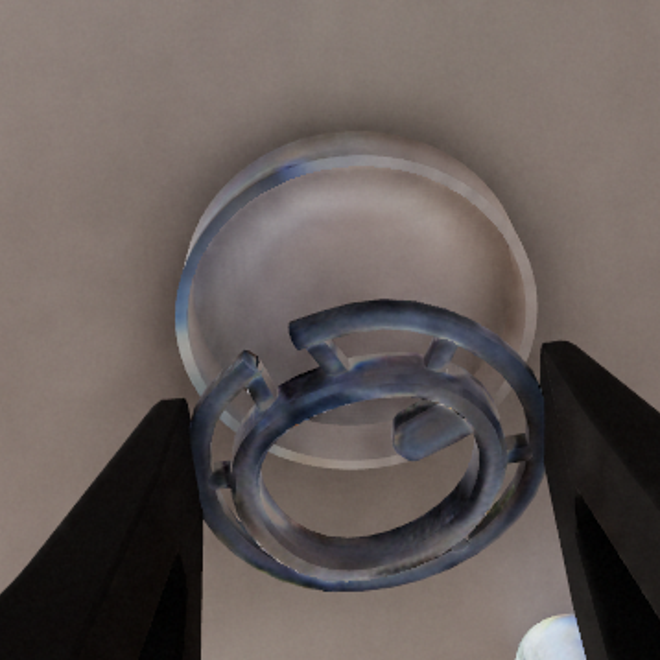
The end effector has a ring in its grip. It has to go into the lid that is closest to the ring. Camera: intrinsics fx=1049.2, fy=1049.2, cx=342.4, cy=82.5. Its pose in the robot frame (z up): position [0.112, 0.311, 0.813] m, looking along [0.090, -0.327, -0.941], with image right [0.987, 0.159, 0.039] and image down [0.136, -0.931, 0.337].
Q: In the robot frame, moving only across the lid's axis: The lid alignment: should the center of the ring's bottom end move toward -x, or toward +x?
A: +x
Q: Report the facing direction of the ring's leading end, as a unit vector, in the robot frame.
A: [-0.03, 0.11, -0.99]
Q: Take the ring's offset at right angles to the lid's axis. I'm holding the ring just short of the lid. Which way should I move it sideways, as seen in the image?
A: Right.
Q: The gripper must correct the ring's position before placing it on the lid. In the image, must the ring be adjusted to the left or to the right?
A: To the right
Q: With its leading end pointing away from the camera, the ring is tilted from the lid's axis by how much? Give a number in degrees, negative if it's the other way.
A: -6.5
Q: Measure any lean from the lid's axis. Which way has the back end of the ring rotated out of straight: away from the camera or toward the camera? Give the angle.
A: Away from the camera, 6.5°
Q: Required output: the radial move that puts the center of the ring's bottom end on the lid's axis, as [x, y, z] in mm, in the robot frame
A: [1.2, -1.7, 0.0]
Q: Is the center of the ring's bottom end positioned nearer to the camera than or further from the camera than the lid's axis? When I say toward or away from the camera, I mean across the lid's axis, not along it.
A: nearer
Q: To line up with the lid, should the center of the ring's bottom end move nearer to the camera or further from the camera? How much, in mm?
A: further, 2 mm
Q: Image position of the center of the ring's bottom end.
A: (362, 446)
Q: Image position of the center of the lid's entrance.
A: (357, 321)
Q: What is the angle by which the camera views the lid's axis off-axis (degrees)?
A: 32.7°
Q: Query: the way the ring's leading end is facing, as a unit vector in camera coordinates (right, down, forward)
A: [-0.05, -0.44, 0.90]
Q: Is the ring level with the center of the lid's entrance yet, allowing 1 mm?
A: no
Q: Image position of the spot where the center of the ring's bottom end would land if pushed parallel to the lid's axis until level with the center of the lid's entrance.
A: (350, 309)
